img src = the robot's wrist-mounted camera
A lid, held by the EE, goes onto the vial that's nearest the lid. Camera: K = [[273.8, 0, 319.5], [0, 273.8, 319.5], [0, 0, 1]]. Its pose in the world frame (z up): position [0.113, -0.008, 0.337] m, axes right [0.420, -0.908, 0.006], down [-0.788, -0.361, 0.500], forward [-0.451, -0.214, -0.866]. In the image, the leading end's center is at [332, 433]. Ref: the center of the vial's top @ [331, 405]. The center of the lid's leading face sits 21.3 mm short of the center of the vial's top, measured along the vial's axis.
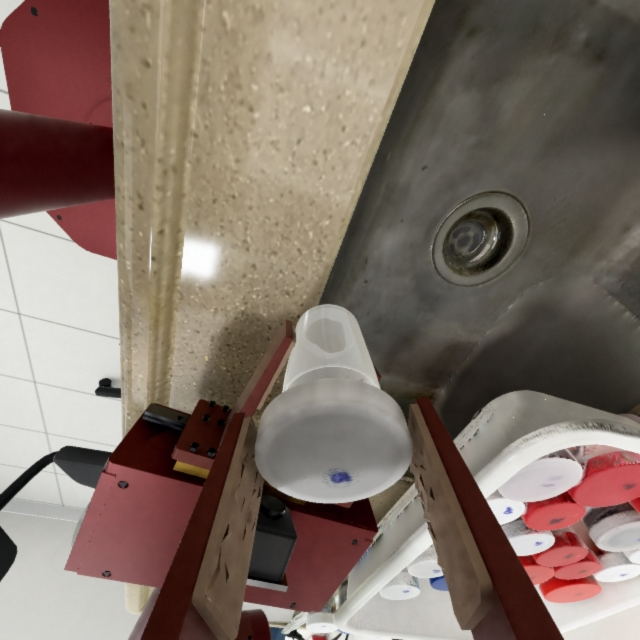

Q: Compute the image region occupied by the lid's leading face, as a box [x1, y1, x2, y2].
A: [259, 377, 405, 476]

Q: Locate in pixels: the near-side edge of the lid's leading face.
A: [329, 377]

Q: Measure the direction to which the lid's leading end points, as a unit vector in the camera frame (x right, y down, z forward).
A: [-0.01, -0.48, 0.88]

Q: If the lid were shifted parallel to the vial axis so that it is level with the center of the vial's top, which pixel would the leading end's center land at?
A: [329, 383]

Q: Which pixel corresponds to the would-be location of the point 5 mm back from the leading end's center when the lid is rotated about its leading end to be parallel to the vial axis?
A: [332, 448]

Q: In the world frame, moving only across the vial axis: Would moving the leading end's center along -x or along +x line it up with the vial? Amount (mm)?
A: -x, 10.0 mm

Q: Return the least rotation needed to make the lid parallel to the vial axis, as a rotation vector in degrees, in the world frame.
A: [0, -1, 0]

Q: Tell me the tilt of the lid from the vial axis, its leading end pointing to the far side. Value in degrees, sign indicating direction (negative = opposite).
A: +1

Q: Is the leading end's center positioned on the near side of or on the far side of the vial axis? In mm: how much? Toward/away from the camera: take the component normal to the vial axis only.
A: near side, 11.5 mm

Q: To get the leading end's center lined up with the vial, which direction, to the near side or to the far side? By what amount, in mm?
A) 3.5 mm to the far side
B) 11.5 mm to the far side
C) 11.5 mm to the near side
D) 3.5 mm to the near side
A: B

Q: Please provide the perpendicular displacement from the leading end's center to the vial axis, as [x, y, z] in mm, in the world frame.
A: [-10.0, -5.8, 0.0]

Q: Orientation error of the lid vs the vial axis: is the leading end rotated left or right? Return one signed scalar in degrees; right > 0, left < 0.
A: 0

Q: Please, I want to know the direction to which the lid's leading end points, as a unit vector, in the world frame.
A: [-0.02, 0.00, -1.00]
